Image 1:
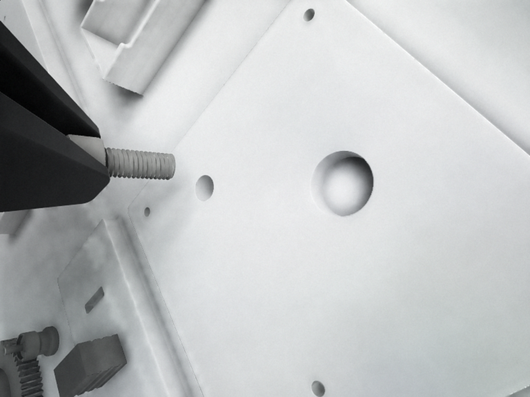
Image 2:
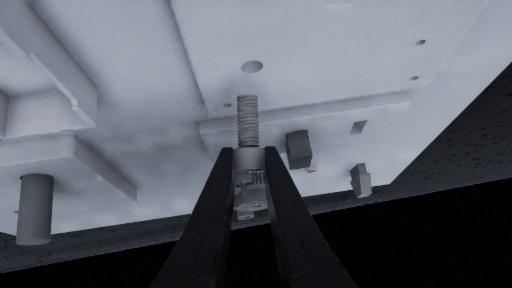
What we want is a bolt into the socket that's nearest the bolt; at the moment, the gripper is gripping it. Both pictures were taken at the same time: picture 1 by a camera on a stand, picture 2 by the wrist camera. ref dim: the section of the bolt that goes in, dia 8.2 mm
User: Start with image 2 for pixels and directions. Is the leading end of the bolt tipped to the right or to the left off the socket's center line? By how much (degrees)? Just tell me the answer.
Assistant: right, 7°
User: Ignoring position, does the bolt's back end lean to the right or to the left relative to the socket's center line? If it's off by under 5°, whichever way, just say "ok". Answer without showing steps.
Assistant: left
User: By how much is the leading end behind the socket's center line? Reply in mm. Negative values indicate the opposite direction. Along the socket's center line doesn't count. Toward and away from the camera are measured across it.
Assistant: -3.2
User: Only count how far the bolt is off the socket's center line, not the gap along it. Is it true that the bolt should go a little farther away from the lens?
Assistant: Yes
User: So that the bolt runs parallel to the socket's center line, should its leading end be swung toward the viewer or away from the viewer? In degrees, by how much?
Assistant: away, 15°
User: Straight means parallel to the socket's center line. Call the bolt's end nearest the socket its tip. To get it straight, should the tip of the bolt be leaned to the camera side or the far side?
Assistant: Lean it 15° to the far side.
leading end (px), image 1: [170, 166]
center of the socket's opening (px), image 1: [203, 188]
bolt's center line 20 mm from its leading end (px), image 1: [100, 161]
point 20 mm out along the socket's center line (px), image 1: [155, 180]
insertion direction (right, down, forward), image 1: [0.57, 0.09, 0.81]
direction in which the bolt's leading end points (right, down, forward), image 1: [0.78, 0.01, 0.63]
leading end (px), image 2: [247, 96]
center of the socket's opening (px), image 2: [251, 67]
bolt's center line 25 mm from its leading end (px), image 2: [249, 161]
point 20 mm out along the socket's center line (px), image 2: [259, 111]
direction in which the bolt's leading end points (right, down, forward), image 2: [-0.03, -0.99, 0.13]
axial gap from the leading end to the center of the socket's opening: 14.9 mm
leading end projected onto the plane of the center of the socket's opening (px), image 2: [242, 64]
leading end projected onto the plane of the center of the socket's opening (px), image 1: [204, 174]
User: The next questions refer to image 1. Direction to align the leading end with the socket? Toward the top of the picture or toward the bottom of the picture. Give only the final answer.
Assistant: down
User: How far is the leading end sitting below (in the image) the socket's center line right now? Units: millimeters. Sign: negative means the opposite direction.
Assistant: -4.8
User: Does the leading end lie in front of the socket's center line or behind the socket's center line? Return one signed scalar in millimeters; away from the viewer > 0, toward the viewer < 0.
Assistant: 0.8
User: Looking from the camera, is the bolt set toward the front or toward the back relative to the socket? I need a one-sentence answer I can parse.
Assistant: It is set toward the back.
